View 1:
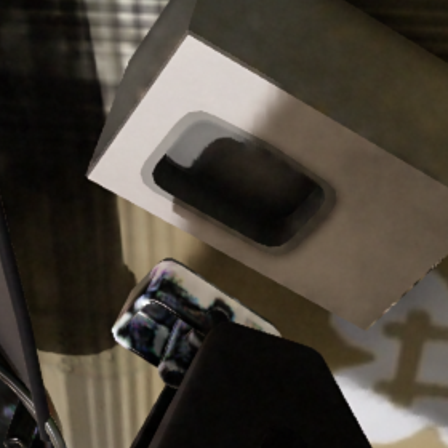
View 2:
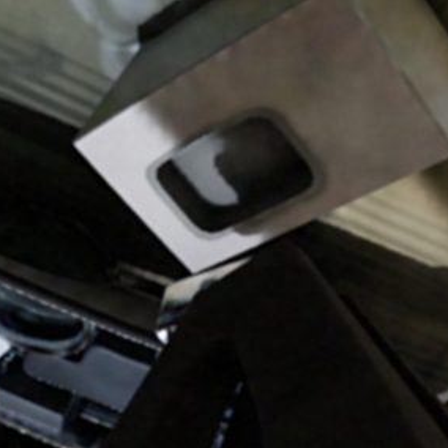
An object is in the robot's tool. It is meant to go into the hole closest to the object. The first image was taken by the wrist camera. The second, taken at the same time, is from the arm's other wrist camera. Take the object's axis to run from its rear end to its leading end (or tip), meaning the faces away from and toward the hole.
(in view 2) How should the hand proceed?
Tilt the object's rear end 6 deg toward the camera, pivoting on its leading end. Move the object 6 mm left and 2 mm toward the camera. Then slide it straight in.
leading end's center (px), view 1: [206, 314]
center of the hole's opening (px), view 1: [239, 184]
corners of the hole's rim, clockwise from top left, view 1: [197, 109], [337, 189], [277, 254], [144, 180]
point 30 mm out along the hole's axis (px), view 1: [207, 346]
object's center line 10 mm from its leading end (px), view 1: [185, 371]
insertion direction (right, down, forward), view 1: [0.17, -0.59, 0.79]
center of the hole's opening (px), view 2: [231, 176]
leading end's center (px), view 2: [240, 293]
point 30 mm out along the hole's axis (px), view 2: [171, 330]
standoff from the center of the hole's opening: 19 mm
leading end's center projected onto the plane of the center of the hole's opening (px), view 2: [268, 204]
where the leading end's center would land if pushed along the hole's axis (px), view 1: [225, 220]
